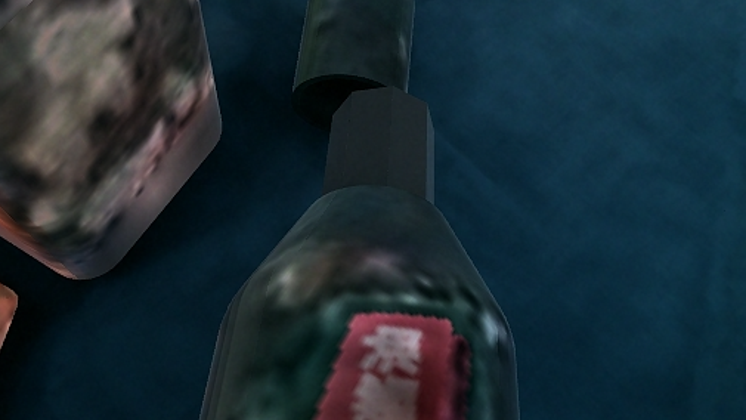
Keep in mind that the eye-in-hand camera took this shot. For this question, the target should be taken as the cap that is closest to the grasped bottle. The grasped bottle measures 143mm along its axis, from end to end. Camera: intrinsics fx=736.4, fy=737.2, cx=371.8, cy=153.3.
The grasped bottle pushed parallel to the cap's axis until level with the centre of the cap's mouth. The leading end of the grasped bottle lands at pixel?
(387, 86)

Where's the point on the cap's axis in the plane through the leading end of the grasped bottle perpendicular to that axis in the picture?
(343, 142)

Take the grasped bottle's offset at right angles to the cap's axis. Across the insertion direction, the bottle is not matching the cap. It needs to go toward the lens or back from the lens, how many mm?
Back from the lens, 10.8 mm.

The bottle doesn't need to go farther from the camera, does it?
Yes, it does.

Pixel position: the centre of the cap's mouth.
(348, 107)

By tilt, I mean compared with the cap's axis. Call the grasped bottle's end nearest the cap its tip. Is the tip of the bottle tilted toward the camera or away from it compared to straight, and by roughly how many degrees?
Away from the camera, 13°

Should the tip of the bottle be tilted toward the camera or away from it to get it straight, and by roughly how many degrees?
Toward the camera, 13°

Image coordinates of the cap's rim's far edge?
(346, 132)

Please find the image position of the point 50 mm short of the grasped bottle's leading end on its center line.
(367, 330)

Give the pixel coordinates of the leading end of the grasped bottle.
(383, 122)

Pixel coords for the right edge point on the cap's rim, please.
(398, 113)

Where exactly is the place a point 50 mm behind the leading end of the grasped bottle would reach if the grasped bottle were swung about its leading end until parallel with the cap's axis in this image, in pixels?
(360, 353)
